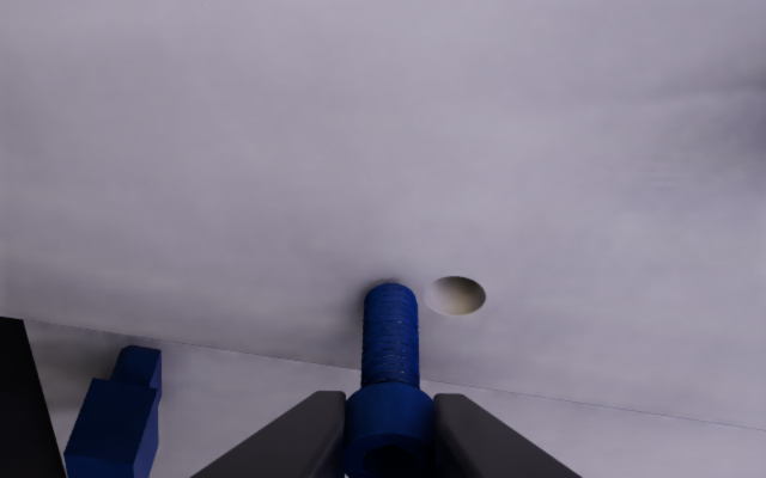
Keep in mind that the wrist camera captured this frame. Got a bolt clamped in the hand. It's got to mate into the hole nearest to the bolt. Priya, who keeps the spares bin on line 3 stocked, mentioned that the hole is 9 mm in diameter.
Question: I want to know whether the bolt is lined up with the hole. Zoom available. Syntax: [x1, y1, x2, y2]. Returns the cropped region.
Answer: [220, 128, 570, 478]
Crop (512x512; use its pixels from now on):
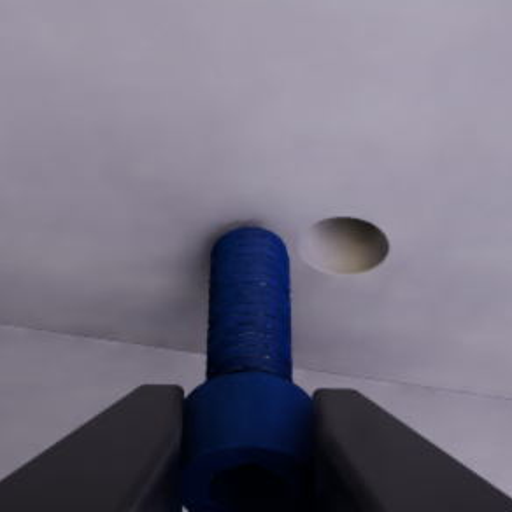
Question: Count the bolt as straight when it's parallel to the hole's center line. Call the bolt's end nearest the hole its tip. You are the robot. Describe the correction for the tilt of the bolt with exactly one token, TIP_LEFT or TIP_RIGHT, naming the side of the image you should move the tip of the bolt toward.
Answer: TIP_RIGHT
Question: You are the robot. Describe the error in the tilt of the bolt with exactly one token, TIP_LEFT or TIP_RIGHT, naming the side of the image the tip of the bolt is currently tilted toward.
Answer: TIP_LEFT
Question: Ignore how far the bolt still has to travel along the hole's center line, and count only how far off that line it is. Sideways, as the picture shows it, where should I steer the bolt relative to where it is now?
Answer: Further right
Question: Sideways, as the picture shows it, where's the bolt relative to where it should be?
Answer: Too far left
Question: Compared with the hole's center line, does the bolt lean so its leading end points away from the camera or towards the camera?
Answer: Away
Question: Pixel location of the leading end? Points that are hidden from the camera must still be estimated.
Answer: [250, 255]
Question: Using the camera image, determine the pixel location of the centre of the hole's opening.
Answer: [343, 247]
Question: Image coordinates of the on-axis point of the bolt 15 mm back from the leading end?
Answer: [249, 368]
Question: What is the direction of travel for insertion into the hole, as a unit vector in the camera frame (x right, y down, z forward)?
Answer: [0.08, -0.71, 0.69]
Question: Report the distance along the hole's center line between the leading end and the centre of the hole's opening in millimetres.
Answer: 1.9 mm
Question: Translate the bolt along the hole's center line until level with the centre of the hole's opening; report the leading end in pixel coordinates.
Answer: [251, 240]
